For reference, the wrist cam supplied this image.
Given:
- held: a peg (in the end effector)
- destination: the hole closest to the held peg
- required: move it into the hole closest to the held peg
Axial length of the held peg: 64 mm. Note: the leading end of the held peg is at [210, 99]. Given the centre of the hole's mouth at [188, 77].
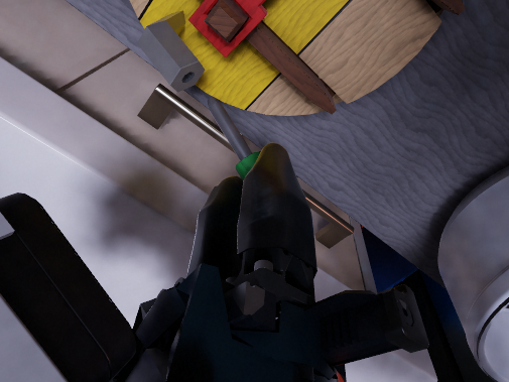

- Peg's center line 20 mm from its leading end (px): [229, 129]
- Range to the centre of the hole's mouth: 18.4 cm
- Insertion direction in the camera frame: [-0.62, -0.77, 0.16]
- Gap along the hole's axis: 17.1 mm
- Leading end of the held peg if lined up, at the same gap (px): [207, 101]
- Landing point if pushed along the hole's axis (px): [191, 75]
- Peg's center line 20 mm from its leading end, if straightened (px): [233, 127]
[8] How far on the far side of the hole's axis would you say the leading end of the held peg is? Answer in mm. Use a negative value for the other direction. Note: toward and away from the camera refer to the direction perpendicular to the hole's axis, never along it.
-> 0.4
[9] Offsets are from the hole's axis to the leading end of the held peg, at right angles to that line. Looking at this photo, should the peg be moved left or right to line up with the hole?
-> It should be moved left.
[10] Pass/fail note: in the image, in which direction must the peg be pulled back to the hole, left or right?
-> Left
